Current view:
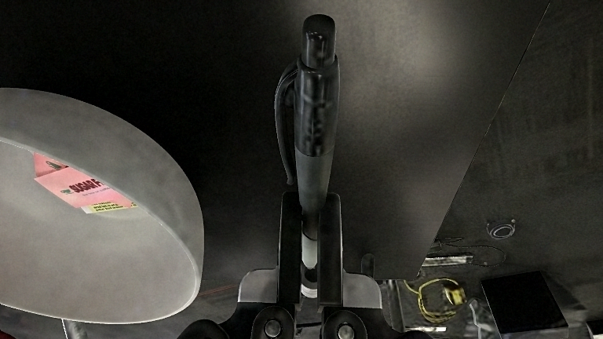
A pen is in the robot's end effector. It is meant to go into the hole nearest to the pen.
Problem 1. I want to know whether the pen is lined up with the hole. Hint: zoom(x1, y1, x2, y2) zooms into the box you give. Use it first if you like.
zoom(270, 210, 370, 310)
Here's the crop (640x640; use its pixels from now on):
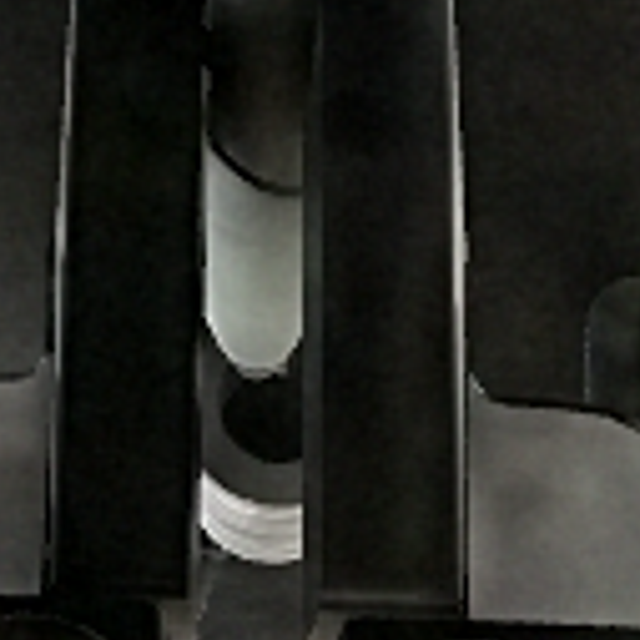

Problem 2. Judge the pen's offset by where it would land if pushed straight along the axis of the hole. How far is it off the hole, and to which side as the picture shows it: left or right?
2.1 mm to the left

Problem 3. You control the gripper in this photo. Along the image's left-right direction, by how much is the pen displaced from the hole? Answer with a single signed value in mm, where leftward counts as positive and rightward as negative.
+2.1 mm

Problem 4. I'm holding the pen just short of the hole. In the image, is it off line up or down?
up

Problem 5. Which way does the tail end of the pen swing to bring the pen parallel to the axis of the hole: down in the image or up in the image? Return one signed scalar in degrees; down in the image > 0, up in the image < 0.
4

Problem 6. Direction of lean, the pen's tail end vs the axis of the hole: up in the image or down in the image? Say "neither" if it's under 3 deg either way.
up

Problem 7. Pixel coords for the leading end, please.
[255, 356]

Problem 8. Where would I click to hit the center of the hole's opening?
[278, 399]

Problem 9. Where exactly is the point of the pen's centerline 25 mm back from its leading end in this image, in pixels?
[259, 262]

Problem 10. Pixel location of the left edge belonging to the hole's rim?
[217, 399]

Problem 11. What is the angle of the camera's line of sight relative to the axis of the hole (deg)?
11

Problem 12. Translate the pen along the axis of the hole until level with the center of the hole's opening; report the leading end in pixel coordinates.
[255, 372]
